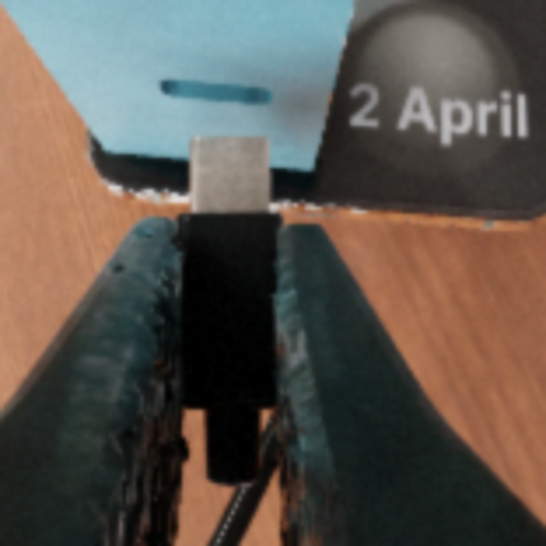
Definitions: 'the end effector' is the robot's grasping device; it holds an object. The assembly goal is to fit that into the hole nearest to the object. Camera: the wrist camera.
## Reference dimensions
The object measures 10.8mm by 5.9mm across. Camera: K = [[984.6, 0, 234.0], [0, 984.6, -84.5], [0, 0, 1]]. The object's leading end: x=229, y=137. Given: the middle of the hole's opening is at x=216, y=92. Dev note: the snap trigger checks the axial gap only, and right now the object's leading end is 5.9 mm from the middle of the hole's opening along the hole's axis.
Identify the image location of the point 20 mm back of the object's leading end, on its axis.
x=231, y=347

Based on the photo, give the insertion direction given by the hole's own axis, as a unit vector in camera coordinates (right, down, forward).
[0.10, -0.90, 0.42]

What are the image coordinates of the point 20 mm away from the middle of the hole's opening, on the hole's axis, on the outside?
x=195, y=283

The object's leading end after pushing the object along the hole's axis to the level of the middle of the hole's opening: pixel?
x=234, y=81

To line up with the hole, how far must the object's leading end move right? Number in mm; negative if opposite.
-2

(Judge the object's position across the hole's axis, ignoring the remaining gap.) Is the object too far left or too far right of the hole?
right

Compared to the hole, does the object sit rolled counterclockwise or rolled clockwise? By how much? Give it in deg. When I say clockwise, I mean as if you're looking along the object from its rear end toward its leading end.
1° counterclockwise

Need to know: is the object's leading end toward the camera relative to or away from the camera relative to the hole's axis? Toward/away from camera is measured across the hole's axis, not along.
toward

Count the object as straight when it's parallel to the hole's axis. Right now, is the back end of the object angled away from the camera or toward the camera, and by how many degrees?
Away from the camera, 7 degrees

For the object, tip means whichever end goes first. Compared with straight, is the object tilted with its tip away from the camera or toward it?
It's tilted with its tip toward the camera.

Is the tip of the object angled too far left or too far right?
Too far left

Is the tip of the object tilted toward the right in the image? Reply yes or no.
no

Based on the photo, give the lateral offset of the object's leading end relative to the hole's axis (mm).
6
